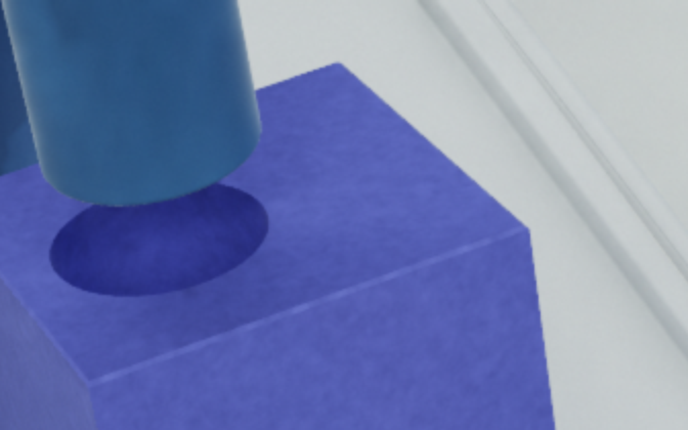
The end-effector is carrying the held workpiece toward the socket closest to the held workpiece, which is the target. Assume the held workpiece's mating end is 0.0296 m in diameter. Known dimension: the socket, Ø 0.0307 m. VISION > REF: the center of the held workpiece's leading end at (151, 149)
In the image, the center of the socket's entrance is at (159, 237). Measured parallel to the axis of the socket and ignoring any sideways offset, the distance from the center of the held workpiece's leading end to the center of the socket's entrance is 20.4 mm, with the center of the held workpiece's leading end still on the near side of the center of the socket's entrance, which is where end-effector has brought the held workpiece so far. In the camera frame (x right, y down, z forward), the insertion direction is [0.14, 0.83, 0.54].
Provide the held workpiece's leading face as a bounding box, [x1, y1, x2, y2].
[42, 92, 262, 208]
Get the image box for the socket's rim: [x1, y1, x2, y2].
[50, 181, 268, 296]
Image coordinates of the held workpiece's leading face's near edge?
(162, 204)
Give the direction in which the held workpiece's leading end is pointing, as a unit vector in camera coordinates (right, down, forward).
[0.15, 0.82, 0.56]
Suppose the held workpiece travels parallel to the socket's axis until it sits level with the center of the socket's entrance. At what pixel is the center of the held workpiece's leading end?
(177, 281)
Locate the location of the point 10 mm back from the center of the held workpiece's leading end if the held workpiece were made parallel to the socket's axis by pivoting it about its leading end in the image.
(138, 81)
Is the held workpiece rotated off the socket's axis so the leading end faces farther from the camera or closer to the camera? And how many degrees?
1° farther
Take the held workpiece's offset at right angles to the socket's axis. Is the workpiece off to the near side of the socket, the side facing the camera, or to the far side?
near
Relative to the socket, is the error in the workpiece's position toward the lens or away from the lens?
Toward the lens
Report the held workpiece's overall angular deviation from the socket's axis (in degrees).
2
